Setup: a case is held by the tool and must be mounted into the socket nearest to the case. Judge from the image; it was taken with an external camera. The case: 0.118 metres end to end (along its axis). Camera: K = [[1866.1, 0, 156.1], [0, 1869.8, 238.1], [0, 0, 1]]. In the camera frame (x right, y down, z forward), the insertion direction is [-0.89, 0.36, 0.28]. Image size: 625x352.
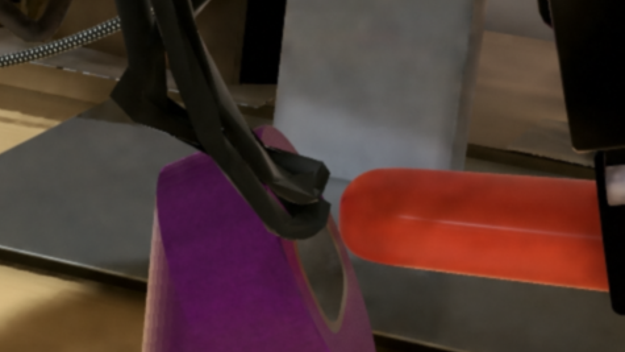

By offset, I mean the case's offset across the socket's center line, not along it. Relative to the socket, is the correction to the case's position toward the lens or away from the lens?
Toward the lens
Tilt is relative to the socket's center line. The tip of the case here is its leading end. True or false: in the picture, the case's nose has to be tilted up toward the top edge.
False
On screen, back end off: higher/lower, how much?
Lower, 26.7°
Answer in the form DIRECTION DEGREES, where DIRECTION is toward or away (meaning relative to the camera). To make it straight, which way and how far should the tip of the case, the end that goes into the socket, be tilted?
away 3.5
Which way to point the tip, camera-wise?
Away from the camera.
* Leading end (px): [340, 209]
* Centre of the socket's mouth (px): [321, 258]
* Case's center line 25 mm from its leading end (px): [446, 219]
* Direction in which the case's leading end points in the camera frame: [-0.97, -0.10, 0.21]
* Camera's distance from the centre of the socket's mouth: 42.3 cm
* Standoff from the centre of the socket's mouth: 4.3 mm
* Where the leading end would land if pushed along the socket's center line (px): [323, 216]
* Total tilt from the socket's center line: 26.9°
